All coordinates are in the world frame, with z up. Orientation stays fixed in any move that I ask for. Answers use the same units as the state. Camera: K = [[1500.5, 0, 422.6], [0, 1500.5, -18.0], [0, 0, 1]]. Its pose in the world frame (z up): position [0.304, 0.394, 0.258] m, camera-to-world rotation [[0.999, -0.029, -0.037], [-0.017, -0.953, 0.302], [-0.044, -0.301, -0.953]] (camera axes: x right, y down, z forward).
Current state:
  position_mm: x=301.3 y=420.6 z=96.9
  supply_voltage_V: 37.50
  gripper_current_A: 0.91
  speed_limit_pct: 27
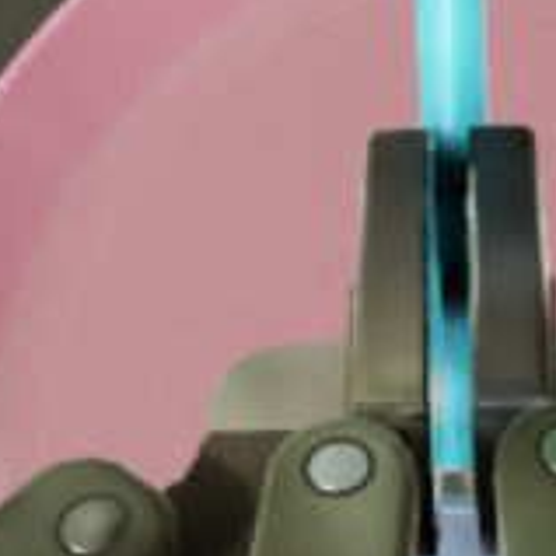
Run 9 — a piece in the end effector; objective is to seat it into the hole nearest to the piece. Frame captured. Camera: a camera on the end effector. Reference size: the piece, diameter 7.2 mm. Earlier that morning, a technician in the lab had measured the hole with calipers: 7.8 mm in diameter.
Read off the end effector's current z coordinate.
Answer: 96.9
